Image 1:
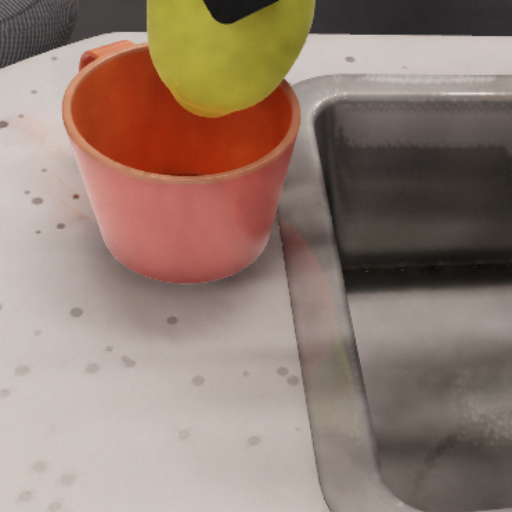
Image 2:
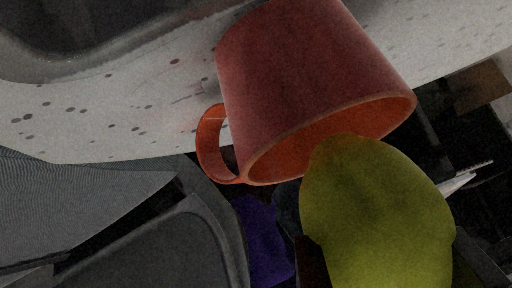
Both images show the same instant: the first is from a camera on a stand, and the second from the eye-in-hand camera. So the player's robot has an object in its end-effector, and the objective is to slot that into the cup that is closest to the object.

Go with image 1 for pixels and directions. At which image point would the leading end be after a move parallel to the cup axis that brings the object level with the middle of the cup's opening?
(202, 106)

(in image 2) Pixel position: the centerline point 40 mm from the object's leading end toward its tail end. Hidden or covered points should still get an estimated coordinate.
(394, 261)

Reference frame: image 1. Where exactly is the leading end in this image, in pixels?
(202, 104)

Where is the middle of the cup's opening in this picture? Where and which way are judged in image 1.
(183, 105)

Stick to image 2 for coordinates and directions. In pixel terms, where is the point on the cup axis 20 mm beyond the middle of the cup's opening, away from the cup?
(358, 203)

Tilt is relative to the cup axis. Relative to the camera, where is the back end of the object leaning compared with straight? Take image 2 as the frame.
Toward the camera

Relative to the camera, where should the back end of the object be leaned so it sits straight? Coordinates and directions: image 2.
Away from the camera

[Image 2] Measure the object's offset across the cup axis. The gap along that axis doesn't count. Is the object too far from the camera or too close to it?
Too close to the camera, by 4.5 mm.

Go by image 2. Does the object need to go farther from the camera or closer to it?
Farther from the camera, by 4.5 mm.

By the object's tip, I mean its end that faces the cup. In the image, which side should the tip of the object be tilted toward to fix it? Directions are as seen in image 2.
Right

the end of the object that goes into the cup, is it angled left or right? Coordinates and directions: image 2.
left

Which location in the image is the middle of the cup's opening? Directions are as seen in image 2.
(330, 143)

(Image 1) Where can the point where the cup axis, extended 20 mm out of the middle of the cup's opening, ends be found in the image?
(181, 37)

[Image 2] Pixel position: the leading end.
(330, 141)

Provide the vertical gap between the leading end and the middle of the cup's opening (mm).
0.6 mm

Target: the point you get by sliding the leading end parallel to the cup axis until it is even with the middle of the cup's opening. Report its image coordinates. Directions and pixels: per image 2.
(330, 139)

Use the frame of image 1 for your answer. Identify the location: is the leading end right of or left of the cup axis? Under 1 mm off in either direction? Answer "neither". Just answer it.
right

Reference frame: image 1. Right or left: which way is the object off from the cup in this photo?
It's off to the right.
